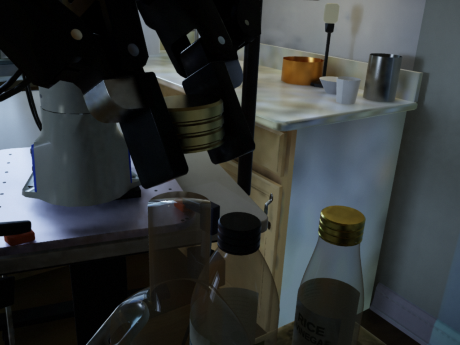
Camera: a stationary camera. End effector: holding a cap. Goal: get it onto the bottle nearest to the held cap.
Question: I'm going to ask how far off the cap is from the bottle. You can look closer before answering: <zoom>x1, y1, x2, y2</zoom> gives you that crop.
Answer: <zoom>60, 60, 260, 260</zoom>
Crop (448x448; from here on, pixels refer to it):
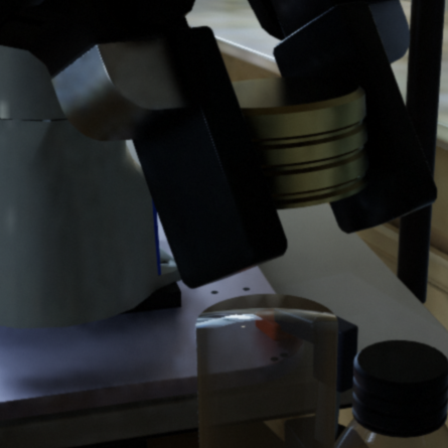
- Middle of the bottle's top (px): [267, 322]
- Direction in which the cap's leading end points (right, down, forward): [0.05, 0.94, 0.33]
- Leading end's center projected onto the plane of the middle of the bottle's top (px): [280, 303]
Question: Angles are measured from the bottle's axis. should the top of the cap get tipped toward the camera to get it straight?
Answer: yes
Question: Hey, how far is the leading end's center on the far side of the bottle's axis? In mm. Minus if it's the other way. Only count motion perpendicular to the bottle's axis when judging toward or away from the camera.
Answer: 8
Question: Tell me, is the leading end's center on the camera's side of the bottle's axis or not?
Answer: No
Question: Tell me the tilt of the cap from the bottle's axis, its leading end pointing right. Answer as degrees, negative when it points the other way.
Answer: 5
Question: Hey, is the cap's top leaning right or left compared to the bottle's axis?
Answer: Left
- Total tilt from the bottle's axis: 6°
